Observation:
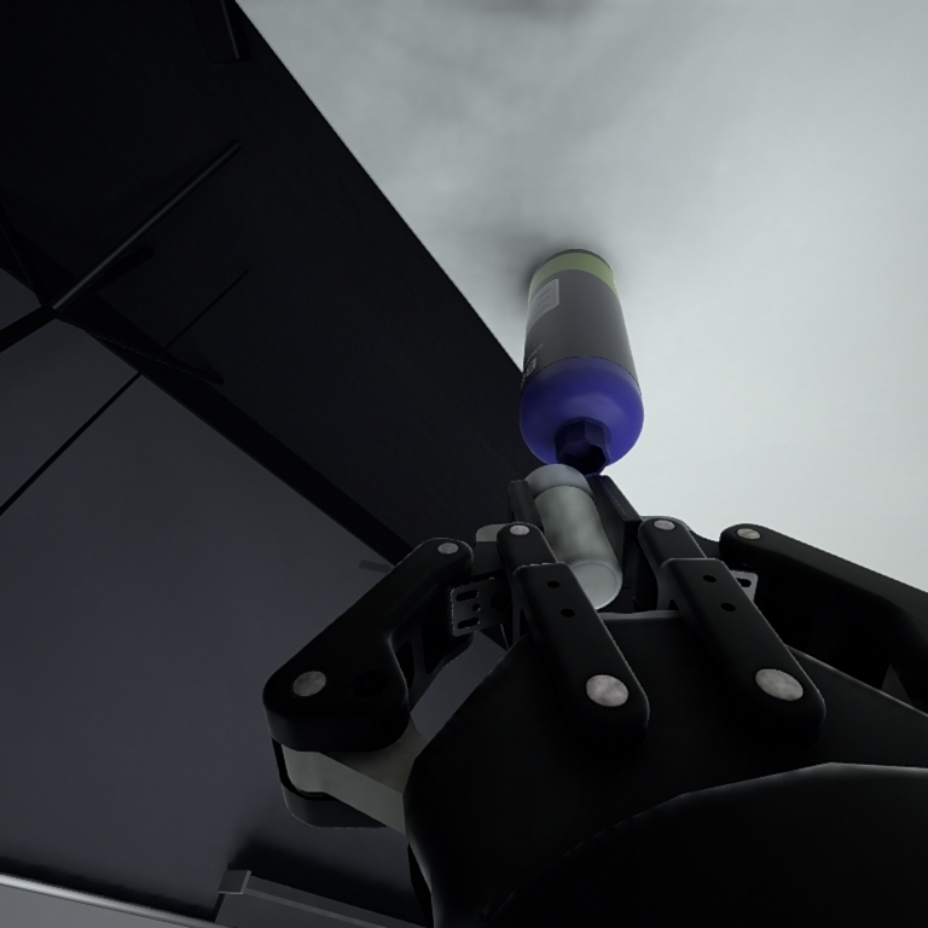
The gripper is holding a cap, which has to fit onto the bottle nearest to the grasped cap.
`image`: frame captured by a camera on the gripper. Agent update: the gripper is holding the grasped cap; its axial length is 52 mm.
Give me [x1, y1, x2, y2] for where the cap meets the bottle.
[410, 380, 690, 660]
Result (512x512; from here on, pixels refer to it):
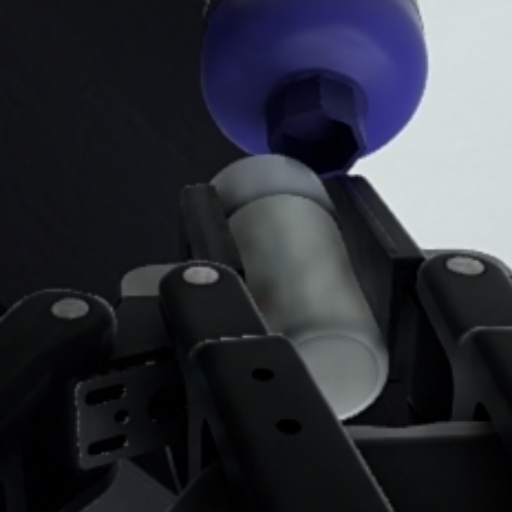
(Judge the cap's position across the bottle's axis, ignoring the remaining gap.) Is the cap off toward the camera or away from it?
away
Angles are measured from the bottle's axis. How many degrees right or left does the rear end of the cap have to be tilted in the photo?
11° left.
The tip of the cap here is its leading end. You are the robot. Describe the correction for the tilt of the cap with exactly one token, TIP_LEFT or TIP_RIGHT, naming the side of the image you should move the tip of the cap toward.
TIP_RIGHT
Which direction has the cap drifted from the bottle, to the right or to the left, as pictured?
It has drifted to the left.
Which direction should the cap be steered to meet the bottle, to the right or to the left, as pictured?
It should be steered to the right.
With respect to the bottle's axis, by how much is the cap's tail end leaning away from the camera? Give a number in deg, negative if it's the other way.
-17
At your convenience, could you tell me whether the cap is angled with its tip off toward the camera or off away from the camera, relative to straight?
Away
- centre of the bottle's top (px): [316, 145]
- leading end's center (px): [262, 211]
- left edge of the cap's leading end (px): [198, 218]
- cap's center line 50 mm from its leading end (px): [324, 371]
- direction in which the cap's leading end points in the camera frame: [-0.02, -0.41, 0.91]
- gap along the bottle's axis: 15.4 mm
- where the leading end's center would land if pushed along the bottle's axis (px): [262, 158]
